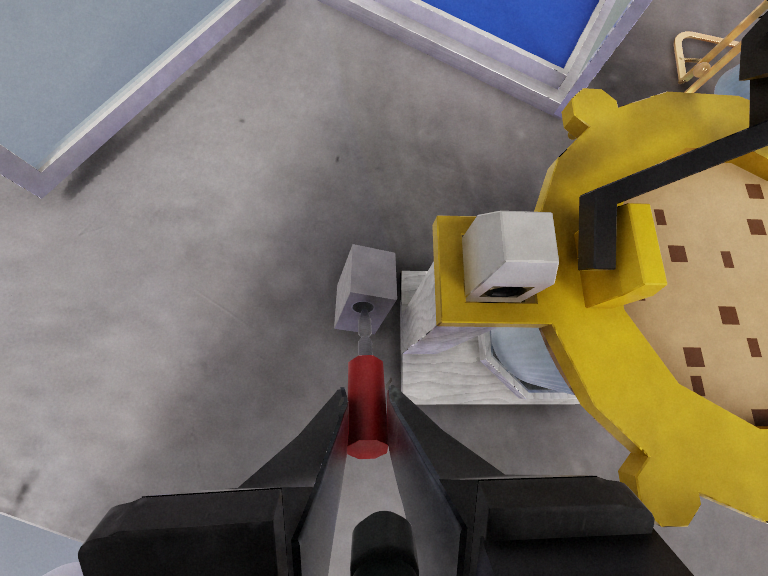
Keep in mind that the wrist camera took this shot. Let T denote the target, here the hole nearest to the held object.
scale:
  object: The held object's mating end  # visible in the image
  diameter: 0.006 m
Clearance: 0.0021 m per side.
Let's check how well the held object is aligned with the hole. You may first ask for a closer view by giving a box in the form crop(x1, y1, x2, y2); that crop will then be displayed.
crop(320, 270, 420, 370)
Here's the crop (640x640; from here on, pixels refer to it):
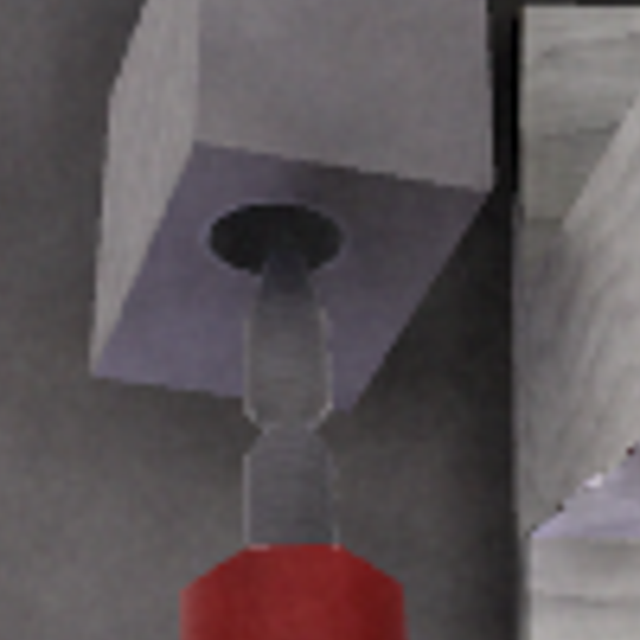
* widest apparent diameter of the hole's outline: 135 px
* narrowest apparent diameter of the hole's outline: 72 px
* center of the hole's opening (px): (275, 240)
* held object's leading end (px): (284, 258)
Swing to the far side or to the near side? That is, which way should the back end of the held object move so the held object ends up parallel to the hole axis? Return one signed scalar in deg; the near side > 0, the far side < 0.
-14
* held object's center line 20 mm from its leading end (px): (289, 465)
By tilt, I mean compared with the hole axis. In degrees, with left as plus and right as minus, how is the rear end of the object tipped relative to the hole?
-2°
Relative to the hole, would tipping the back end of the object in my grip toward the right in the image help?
No
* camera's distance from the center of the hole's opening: 17.3 cm
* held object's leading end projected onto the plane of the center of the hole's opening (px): (285, 239)
